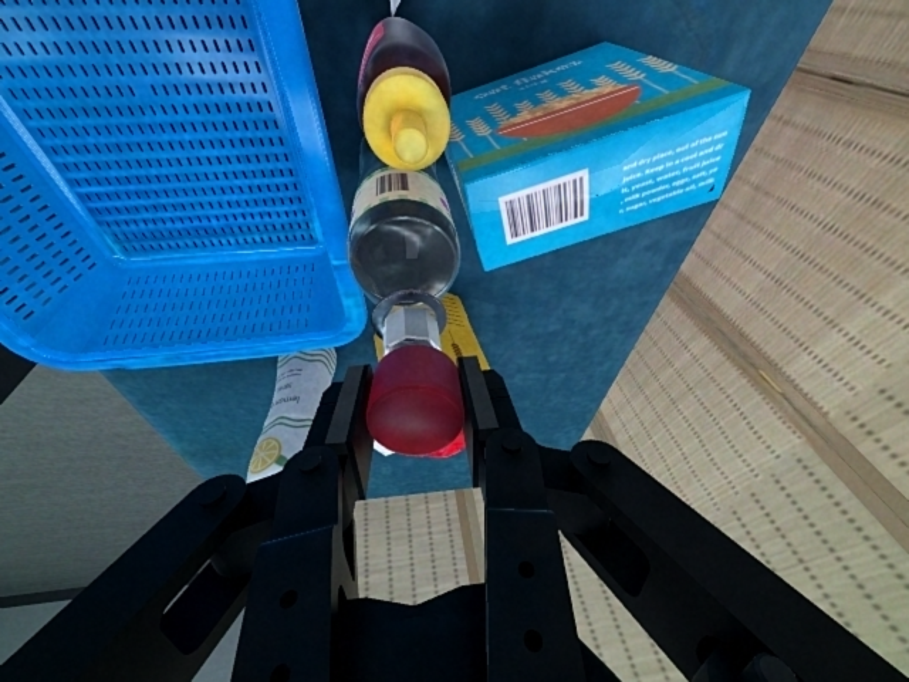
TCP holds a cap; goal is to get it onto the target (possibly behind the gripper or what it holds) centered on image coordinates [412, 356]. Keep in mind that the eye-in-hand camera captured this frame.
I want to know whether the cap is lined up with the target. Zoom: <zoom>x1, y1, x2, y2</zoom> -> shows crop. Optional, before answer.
<zoom>310, 280, 540, 510</zoom>
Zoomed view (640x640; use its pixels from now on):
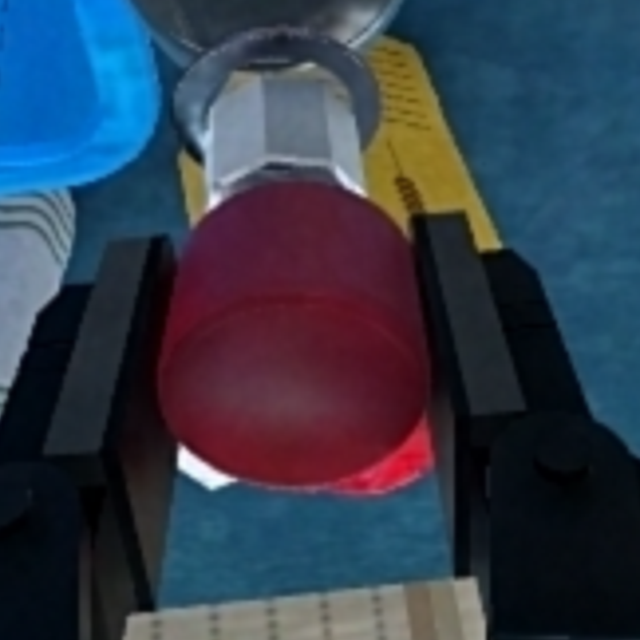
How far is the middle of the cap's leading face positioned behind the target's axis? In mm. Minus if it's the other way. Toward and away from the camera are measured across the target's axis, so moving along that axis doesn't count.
-12
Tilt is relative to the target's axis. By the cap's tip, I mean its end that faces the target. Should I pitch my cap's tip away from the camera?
No.
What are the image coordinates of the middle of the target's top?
[285, 211]
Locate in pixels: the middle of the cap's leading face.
[298, 281]
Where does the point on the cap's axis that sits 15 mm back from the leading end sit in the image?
[296, 363]
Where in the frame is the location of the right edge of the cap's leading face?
[416, 275]
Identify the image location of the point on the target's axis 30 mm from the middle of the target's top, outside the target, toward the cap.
[298, 385]
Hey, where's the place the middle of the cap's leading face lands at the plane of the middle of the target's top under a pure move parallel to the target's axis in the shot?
[287, 154]
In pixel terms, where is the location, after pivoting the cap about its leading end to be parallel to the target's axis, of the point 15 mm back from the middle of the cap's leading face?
[306, 384]
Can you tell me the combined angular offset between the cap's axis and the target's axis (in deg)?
14.8
